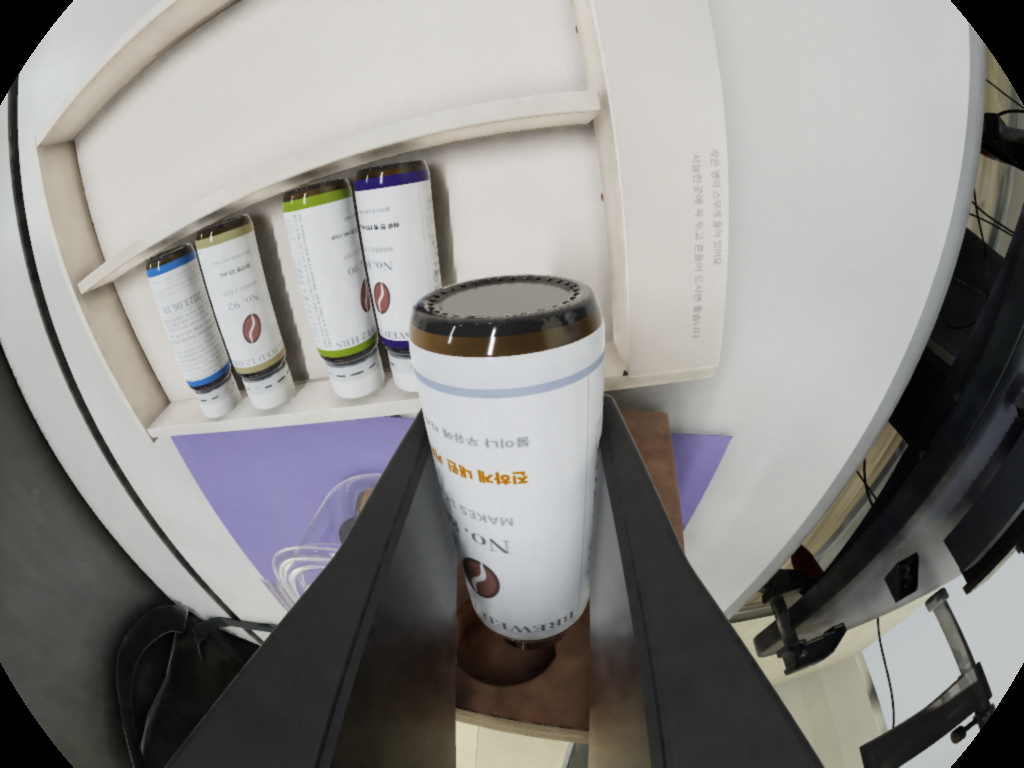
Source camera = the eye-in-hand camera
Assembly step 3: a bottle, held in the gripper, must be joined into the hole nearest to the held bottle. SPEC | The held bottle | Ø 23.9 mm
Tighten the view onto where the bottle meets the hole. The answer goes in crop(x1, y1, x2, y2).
crop(280, 168, 880, 768)
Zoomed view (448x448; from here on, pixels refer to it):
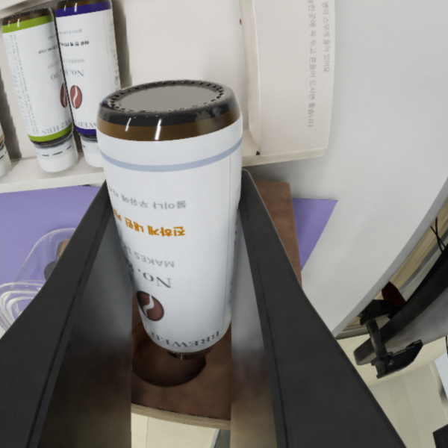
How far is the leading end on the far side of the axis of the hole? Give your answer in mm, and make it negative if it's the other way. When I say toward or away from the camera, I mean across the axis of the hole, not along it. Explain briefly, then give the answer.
Leading end at (188, 334), hole at (167, 348)
Gap along the axis ≈ 11.4 mm
Pushed straight in, it lands at (187, 347)
Its miss has a component of 0.2 px further from the camera
Scale that way ≈ 2.68 px/mm
Offset = 0.2 / 2.68 = 0.1 mm
Final answer: 0.1
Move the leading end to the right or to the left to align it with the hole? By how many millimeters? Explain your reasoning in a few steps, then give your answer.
Leading end at (188, 334), hole at (167, 348)
Gap along the axis ≈ 11.4 mm
Pushed straight in, it lands at (187, 347)
Its miss has a component of 20.8 px to the right
Scale that way ≈ 3.07 px/mm
Offset = 20.8 / 3.07 = 6.8 mm
Final answer: left, 6.8 mm
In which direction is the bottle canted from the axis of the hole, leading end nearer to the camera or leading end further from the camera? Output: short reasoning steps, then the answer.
If it were straight, the bottle would be seen about 24° from end-on
It's seen about 30° from end-on
Its back end leans 30 - 24 = 6° further from the camera, so its leading end points nearer to the camera
Final answer: nearer
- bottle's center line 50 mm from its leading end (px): (176, 198)
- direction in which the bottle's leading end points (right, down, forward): [0.08, 0.89, 0.46]
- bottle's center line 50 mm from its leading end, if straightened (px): (193, 216)
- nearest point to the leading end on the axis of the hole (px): (165, 335)
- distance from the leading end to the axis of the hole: 6.8 mm
